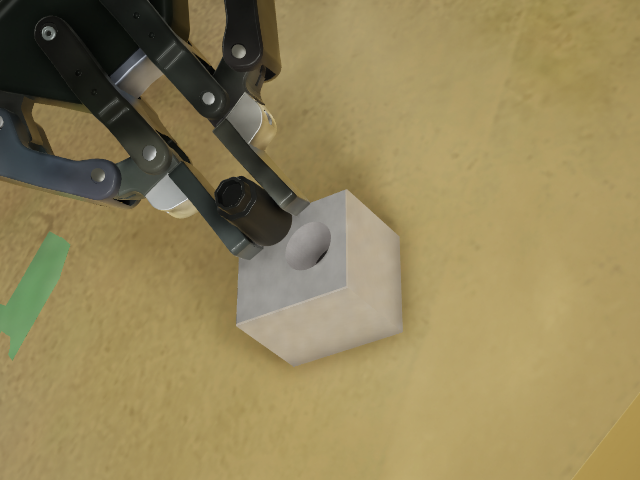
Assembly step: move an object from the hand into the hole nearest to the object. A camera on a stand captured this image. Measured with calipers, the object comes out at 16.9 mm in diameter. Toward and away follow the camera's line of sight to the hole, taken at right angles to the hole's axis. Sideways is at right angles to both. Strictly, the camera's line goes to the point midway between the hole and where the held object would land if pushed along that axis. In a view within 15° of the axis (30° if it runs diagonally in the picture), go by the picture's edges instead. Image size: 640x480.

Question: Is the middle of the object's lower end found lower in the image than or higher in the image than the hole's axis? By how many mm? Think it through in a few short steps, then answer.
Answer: Leading end at [270, 223], hole at [307, 245]
Gap along the axis ≈ 20.5 mm
Pushed straight in, it lands at [303, 250]
Its miss has a component of 6.1 px toward the bottom of the picture
Scale that way ≈ 2.85 px/mm
Offset = 6.1 / 2.85 = 2.1 mm
Final answer: 2.1 mm lower
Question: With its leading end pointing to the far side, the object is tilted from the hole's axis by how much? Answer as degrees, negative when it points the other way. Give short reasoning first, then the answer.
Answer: Leading end at [270, 223]
20 mm back along its center line: [242, 202]
If it were straight, that would be at [235, 194]
The difference has a component of 9.3 px to the near side
At about 1.97 px/mm, that's 9.3 / 1.97 = 4.7 mm
Its rear end leans asin(4.7 / 20) = 14° that way, so its leading end points to the far side
Final answer: 14
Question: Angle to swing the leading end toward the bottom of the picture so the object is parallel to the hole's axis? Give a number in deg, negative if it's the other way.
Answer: 2
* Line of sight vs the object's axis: 34°
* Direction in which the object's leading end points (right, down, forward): [0.43, 0.32, 0.84]
